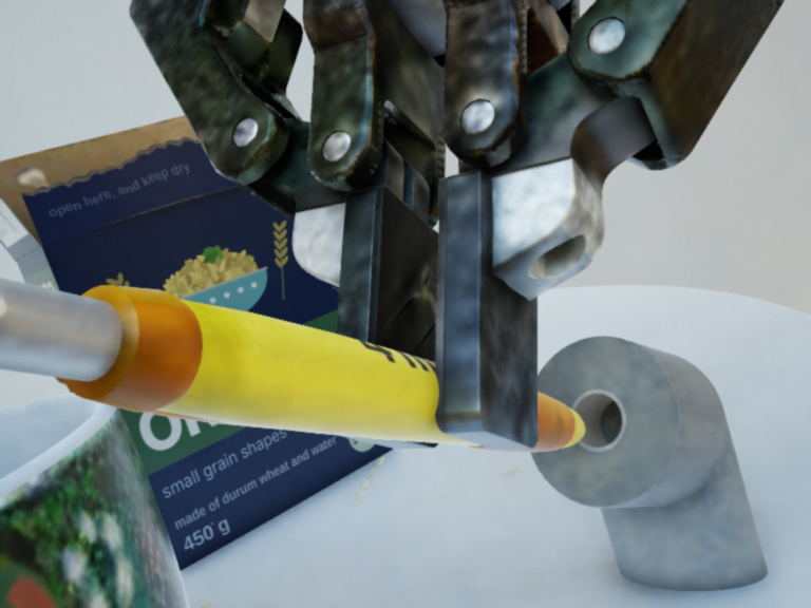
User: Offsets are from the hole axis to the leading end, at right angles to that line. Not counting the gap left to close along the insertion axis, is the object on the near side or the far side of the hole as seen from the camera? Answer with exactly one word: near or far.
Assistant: far
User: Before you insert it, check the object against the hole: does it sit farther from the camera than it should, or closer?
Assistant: Farther
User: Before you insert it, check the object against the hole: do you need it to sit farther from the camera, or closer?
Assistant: Closer
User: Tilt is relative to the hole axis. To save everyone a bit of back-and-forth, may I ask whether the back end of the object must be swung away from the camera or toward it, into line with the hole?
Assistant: Away
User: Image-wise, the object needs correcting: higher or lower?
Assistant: Higher
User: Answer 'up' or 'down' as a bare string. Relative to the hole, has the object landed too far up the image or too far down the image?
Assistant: down
